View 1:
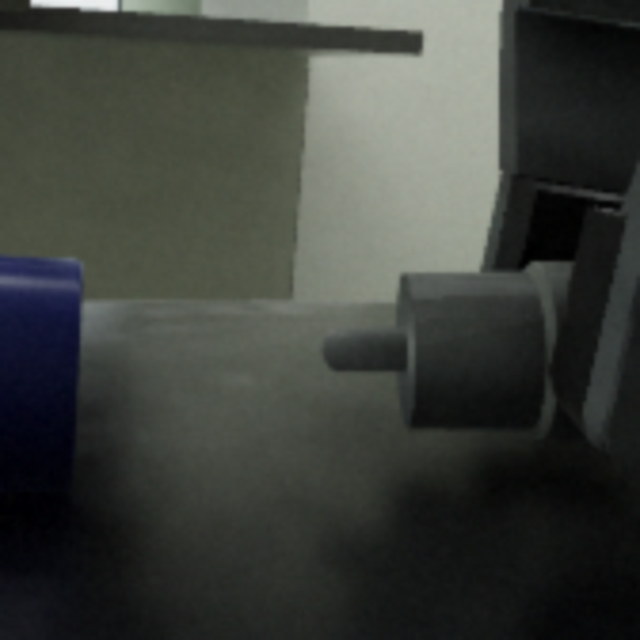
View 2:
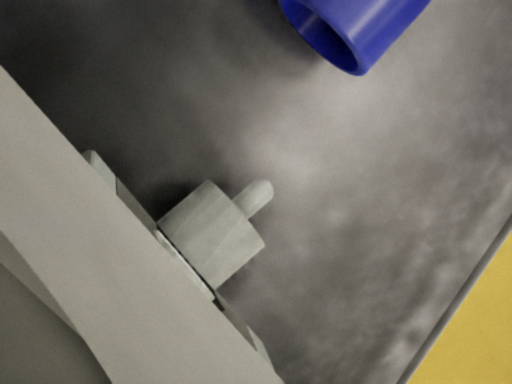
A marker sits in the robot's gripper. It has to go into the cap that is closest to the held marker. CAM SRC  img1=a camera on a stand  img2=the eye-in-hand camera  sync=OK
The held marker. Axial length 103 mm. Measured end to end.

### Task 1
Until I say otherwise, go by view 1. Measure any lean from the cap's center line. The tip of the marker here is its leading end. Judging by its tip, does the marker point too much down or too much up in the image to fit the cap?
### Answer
down

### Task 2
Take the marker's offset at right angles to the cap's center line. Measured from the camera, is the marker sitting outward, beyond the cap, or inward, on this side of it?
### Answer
Outward

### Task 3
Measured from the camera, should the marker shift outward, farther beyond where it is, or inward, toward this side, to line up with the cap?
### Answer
Inward

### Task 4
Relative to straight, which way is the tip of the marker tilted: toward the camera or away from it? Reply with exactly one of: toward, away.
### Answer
away

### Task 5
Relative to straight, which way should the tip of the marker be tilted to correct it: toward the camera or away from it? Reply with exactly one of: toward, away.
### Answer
toward

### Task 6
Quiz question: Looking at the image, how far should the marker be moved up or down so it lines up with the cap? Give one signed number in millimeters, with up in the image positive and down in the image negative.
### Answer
-2.9 mm

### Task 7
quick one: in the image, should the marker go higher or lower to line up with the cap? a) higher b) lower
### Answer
b
